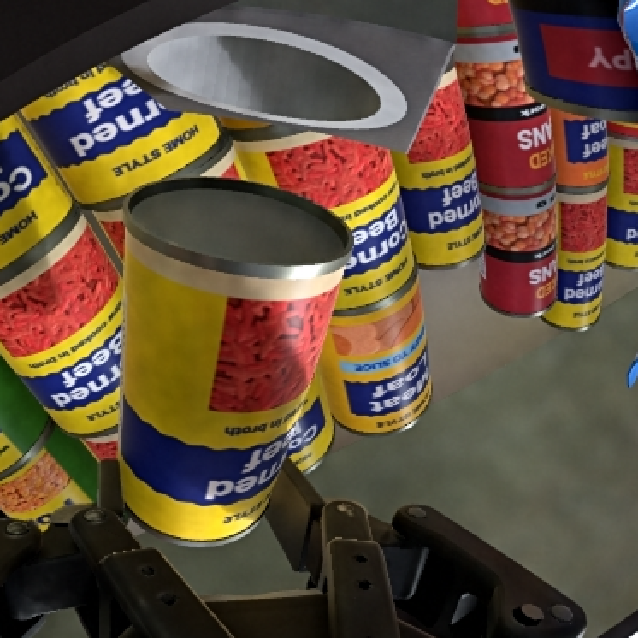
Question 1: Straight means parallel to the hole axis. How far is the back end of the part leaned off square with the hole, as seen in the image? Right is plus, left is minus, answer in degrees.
3°
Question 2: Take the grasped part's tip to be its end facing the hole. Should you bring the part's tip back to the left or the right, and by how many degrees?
The right, 3°
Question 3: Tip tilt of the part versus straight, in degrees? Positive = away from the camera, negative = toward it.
-24°
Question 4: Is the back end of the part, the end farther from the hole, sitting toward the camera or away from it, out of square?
Away from it
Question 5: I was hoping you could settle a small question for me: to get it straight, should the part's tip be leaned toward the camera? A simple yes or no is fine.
No
